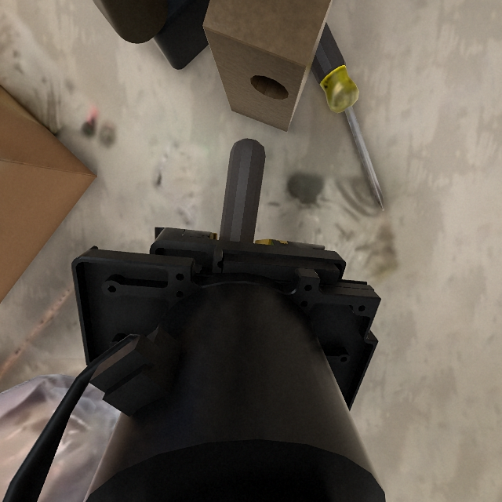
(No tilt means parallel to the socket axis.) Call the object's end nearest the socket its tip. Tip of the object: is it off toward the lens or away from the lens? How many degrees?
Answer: Away from the lens, 6°
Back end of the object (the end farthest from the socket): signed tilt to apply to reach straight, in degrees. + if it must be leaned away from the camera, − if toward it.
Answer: 6°
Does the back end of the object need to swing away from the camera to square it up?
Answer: Yes
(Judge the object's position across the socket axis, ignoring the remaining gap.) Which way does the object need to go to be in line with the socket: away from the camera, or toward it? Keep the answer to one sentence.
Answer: It needs to go toward the camera.
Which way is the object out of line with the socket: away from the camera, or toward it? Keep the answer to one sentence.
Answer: It is out of line away from the camera.
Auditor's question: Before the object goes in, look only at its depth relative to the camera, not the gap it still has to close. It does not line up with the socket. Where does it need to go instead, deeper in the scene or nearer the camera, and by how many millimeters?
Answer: Nearer the camera, 4.5 mm
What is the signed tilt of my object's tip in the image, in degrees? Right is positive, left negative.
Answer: -13°
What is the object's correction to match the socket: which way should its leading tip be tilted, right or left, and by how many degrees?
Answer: Right, 13 degrees
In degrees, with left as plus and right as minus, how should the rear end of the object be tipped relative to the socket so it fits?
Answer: +13°
